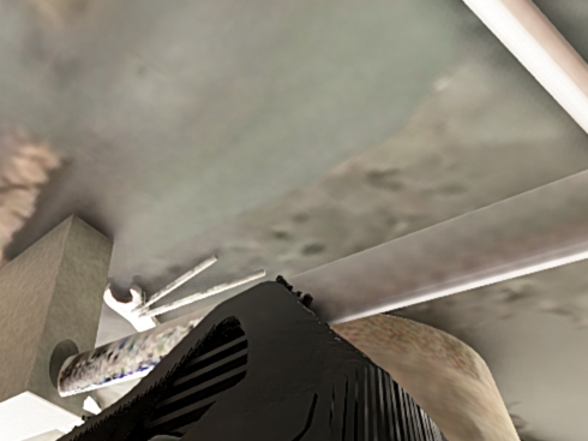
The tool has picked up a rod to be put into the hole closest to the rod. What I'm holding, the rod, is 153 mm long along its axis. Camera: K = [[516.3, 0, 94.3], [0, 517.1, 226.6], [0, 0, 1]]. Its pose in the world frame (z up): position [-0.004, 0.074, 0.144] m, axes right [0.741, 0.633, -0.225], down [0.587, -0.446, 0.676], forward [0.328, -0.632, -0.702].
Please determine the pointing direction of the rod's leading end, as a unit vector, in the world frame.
[0.03, -0.99, -0.12]
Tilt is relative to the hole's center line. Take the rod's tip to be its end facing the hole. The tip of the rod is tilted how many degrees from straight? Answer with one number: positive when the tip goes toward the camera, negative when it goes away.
-6°
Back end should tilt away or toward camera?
away
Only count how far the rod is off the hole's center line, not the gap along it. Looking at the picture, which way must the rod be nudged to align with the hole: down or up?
Up
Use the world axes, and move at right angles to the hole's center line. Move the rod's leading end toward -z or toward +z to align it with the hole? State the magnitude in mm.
-z, 4.3 mm
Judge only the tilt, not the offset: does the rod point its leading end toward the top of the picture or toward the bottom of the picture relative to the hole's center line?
Up
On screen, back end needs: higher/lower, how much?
Higher, 3°
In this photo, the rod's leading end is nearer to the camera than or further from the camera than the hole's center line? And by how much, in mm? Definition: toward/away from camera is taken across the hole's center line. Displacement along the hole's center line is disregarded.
Nearer, 2.5 mm
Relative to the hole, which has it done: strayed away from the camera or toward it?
toward
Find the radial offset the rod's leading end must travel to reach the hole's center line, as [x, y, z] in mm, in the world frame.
[-1.1, 0.0, -4.3]
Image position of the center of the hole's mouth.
(65, 364)
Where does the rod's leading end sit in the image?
(66, 376)
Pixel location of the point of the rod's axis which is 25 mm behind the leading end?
(115, 361)
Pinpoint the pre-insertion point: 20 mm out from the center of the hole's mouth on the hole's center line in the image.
(105, 345)
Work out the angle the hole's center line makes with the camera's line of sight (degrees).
41°
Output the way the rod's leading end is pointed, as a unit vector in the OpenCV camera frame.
[-0.58, 0.38, 0.72]
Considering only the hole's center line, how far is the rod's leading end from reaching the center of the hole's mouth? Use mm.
1.4 mm
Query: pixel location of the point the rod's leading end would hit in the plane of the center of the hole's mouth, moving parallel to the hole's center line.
(64, 377)
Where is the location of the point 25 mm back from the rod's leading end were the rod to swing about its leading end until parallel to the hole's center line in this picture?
(119, 353)
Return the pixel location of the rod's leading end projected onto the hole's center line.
(67, 362)
